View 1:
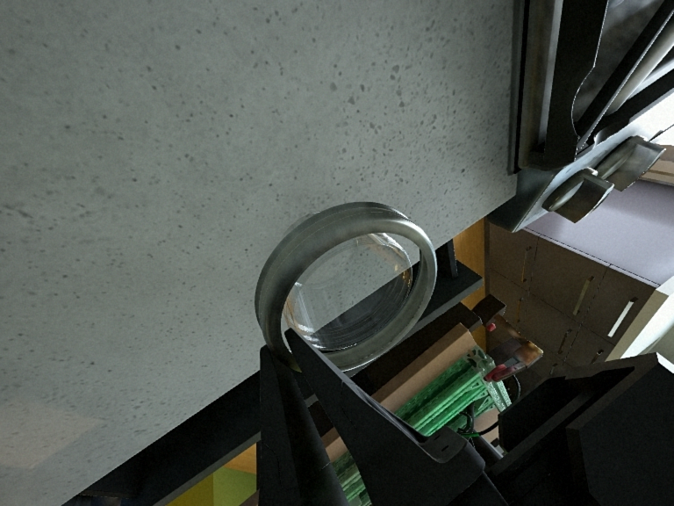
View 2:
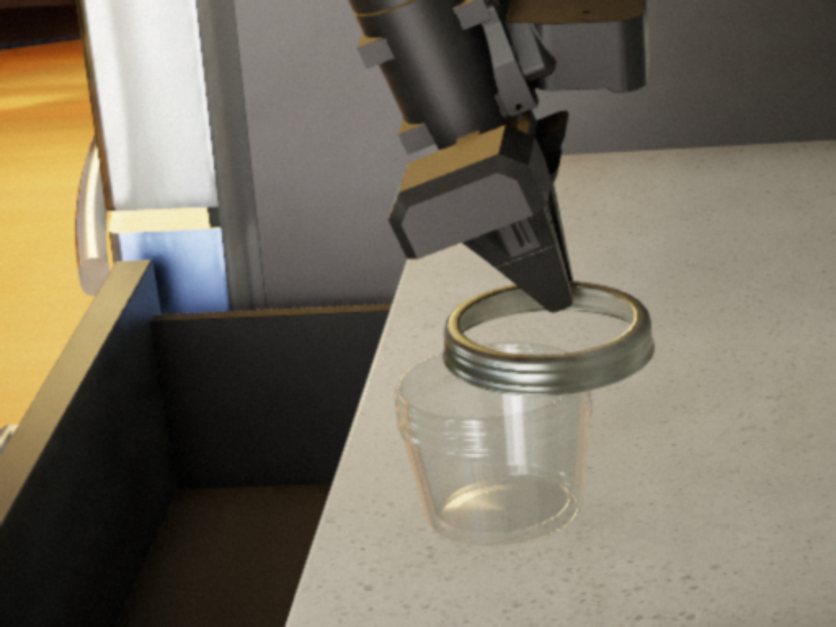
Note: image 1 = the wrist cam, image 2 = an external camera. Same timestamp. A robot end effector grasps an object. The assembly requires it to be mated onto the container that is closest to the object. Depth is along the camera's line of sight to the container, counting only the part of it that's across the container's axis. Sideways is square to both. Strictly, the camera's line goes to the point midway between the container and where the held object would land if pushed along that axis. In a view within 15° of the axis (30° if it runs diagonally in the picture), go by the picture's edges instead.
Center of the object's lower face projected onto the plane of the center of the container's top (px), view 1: [338, 276]
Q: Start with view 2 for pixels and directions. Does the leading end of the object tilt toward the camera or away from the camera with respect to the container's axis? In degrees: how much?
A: Away, 1°
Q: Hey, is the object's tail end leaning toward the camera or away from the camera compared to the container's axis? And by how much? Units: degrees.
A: Toward, 1°
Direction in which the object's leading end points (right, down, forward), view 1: [-0.40, -0.46, 0.79]
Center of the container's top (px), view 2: [491, 379]
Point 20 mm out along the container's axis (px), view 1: [373, 325]
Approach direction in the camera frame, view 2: [0.10, 0.92, 0.38]
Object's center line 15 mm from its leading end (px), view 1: [362, 307]
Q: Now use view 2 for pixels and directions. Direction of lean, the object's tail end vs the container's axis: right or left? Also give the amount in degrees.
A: Right, 2°
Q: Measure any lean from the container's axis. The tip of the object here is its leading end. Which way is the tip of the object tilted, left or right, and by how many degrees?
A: Left, 2 degrees
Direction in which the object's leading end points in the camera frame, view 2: [0.07, 0.92, 0.39]
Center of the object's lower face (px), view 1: [347, 288]
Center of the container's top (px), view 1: [356, 301]
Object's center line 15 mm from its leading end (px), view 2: [546, 319]
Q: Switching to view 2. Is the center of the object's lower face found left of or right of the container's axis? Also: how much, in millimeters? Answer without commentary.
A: Right, 25.4 mm
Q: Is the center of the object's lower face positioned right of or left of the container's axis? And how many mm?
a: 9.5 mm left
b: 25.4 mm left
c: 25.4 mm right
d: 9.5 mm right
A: c
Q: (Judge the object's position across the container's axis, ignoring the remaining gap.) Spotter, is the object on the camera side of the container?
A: Yes
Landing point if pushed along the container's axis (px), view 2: [550, 375]
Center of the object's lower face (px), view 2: [548, 351]
